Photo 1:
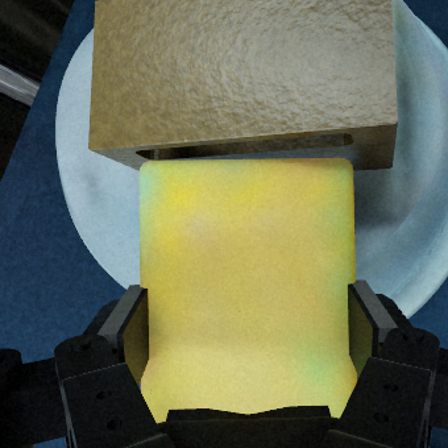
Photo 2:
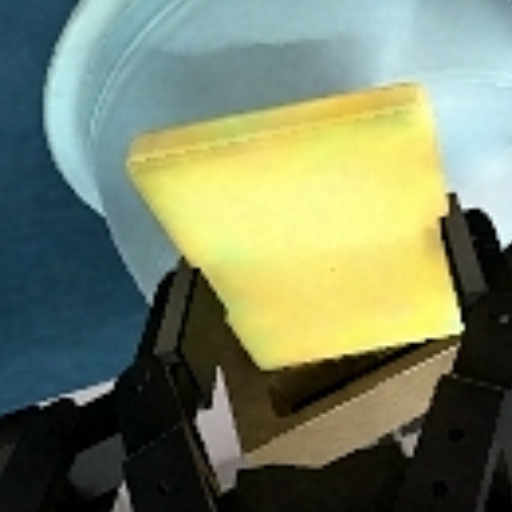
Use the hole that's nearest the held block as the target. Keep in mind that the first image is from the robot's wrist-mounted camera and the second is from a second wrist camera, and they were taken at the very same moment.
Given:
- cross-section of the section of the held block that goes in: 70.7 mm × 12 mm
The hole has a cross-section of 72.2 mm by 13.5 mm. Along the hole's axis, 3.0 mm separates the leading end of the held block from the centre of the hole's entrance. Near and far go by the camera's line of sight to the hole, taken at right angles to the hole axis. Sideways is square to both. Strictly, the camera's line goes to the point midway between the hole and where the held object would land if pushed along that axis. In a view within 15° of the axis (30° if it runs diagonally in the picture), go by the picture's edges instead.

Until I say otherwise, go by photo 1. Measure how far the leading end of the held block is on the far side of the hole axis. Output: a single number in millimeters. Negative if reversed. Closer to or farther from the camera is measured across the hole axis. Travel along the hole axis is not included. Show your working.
Photo 1: leading end at [246, 159], hole at [240, 148]
Photo 2: leading end at [361, 337], hole at [370, 349]
Let g be the gap along the axis, d the offset away from photo 1's camera, and s the offset to the right in photo 1
s ≈ 2.2 mm
In photo 1 it looks 3.8 mm out along the axis: 0.96 g + 0.28 d = 3.8
In photo 2 it looks 4.7 mm out along the axis: 0.33 g + 0.89 d + 0.31 s = 4.7
Solving: g = 3.0 mm, d = 3.4 mm
Answer: 3.4

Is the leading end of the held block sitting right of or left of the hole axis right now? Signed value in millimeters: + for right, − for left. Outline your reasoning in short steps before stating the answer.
Leading end at [246, 159], hole at [240, 148]
Gap along the axis ≈ 3.0 mm
Pushed straight in, it lands at [246, 151]
Its miss has a component of 6.5 px right
Scale that way ≈ 3.01 px/mm
Offset = 6.5 / 3.01 = 2.2 mm
Answer: 2.2

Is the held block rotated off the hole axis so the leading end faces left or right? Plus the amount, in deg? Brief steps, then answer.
Leading end at [246, 159]
50 mm back along its center line: [248, 308]
If it were straight, that would be at [247, 311]
The difference has a component of 1.3 px right
At about 3.06 px/mm, that's 1.3 / 3.06 = 0.4 mm
Its tail end leans asin(0.4 / 50) = 0° that way
Answer: 0°

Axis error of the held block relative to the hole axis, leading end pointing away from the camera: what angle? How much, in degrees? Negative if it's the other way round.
-8

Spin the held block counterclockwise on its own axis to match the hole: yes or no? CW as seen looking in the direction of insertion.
yes

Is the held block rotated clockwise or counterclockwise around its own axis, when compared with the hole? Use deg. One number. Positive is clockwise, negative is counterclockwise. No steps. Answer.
16
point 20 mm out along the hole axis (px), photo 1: [240, 208]
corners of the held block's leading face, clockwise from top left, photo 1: [140, 158], [352, 156], [344, 160], [148, 162]
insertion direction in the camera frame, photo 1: [-0.01, -0.99, 0.14]
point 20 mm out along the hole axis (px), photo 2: [360, 328]
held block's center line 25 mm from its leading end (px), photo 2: [345, 298]
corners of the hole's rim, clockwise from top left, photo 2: [263, 380], [456, 283], [476, 319], [276, 422]
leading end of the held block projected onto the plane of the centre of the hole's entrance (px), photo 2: [362, 340]

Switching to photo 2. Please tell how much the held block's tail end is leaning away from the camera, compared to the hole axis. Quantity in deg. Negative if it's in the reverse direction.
7

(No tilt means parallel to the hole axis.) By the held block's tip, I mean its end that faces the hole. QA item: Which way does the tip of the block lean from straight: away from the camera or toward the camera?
The tip leans 7° toward the camera.
